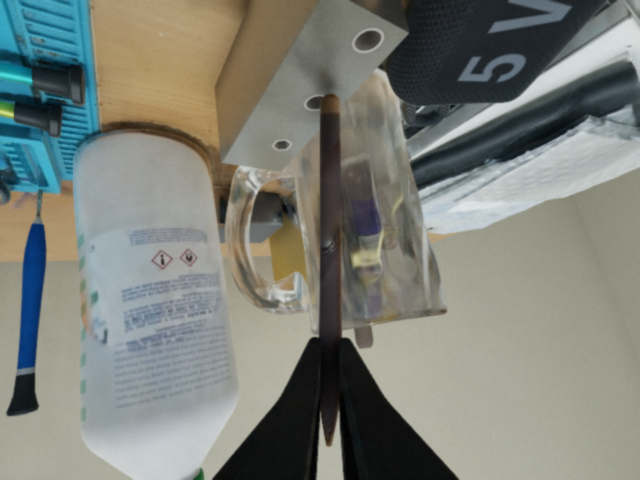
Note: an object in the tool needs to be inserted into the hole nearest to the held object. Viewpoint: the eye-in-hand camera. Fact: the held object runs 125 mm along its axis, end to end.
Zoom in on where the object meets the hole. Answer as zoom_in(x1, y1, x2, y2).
zoom_in(250, 30, 380, 160)
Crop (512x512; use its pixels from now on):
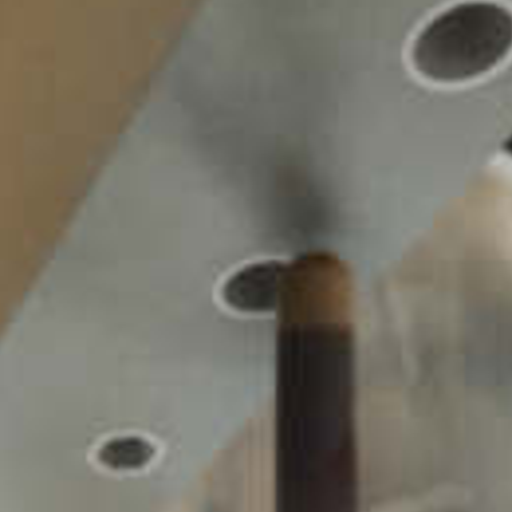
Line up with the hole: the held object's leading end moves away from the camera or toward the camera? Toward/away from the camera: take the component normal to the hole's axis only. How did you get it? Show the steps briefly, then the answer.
Leading end at (315, 268), hole at (263, 287)
Gap along the axis ≈ 2.8 mm
Pushed straight in, it lands at (311, 245)
Its miss has a component of 29.7 px toward the camera
Scale that way ≈ 6.46 px/mm
Offset = 29.7 / 6.46 = 4.6 mm
So: away
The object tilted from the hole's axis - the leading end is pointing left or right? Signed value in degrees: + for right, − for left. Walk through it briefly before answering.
Leading end at (315, 268)
20 mm back along its center line: (315, 443)
If it were straight, that would be at (349, 439)
The difference has a component of 34.0 px left
At about 10.25 px/mm, that's 34.0 / 10.25 = 3.3 mm
Its back end leans asin(3.3 / 20) = 9° that way, so its leading end points right
So: 9
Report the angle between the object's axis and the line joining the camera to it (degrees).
52°
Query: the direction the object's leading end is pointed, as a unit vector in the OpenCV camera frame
[0.01, -0.97, 0.25]
